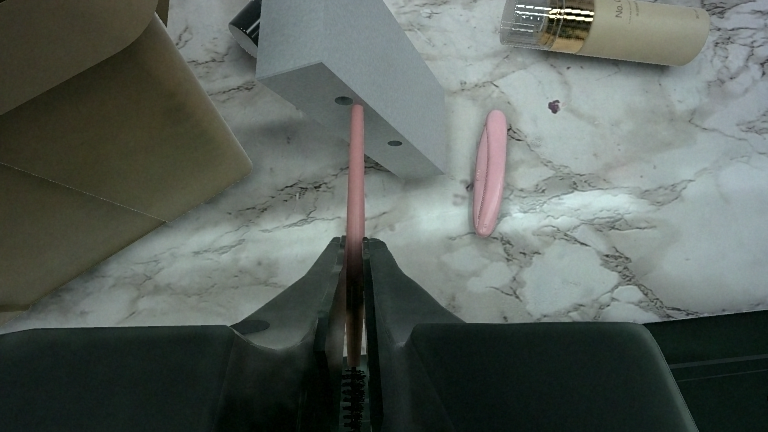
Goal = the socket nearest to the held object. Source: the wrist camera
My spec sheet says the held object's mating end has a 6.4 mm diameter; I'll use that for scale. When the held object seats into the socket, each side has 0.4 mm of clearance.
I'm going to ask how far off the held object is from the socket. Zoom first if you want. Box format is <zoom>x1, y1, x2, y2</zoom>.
<zoom>300, 90, 400, 190</zoom>
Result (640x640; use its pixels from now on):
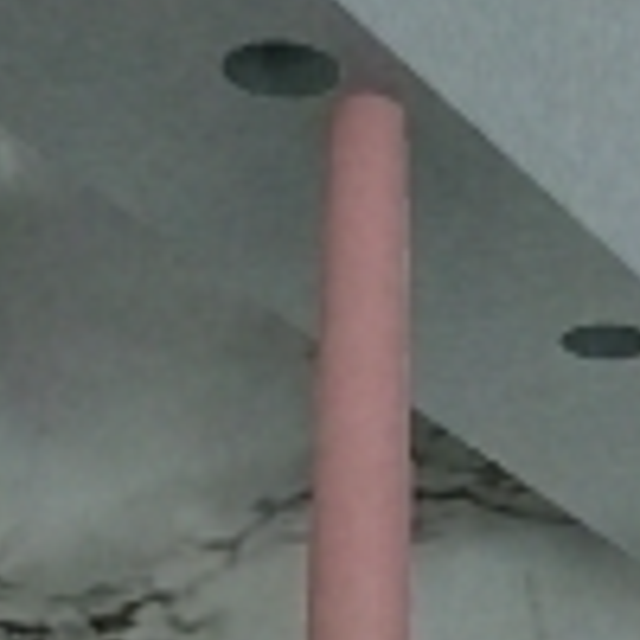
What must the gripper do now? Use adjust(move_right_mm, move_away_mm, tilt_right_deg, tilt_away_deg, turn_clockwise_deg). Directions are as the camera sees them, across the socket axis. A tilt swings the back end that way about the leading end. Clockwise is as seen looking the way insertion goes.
adjust(-5.1, -1.8, -1, 1, 0)
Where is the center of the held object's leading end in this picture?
[366, 105]
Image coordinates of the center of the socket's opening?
[281, 70]
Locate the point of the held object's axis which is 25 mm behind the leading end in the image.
[360, 498]
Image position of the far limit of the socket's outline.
[281, 98]
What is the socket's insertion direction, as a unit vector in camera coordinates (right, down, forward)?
[0.01, -0.98, 0.21]
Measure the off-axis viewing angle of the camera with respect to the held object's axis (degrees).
63°
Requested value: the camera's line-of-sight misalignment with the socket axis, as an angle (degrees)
63°
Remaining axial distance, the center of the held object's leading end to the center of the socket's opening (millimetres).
1 mm
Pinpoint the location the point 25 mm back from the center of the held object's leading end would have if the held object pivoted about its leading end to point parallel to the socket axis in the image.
[354, 499]
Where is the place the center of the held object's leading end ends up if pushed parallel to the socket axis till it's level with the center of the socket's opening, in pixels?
[367, 89]
